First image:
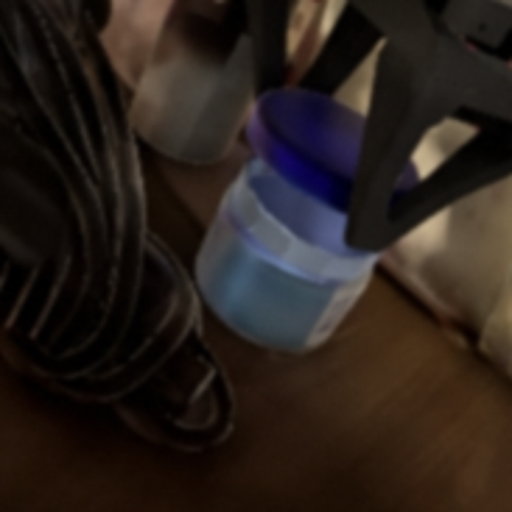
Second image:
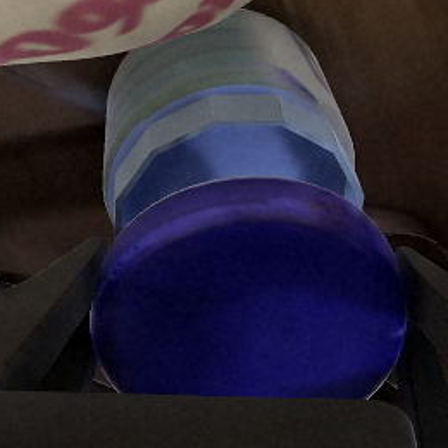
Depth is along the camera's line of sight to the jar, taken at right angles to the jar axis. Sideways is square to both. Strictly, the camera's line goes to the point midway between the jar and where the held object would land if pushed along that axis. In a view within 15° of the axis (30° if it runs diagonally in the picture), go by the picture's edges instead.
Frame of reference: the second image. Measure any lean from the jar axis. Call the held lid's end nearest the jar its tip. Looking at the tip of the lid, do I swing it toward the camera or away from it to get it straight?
Toward

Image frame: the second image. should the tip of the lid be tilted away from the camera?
no

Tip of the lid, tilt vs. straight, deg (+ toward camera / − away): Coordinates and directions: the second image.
-2.0°

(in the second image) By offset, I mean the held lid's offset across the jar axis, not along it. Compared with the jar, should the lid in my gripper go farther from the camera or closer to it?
It should go closer to the camera.

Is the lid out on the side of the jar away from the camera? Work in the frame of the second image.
Yes

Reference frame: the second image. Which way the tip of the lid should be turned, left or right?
It should be turned to the left.

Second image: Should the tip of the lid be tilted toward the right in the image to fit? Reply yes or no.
no
